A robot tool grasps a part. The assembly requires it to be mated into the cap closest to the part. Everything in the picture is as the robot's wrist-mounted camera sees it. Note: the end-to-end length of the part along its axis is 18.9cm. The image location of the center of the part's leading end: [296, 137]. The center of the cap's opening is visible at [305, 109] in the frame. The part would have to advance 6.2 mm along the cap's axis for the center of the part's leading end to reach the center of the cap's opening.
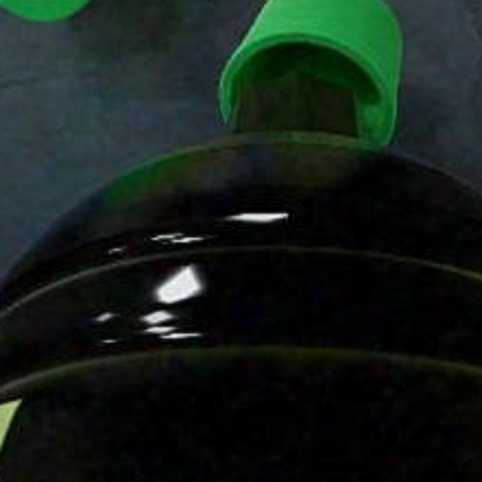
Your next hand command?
Tilt the part's tail end 9° left and 7° away from the camera, pivoting on its leading end. Move the part 0.0015 m towards the camera. Then push it straight in.
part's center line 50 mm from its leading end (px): [290, 365]
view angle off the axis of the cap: 36°
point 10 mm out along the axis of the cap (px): [293, 143]
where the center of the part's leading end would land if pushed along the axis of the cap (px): [304, 116]
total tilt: 12°
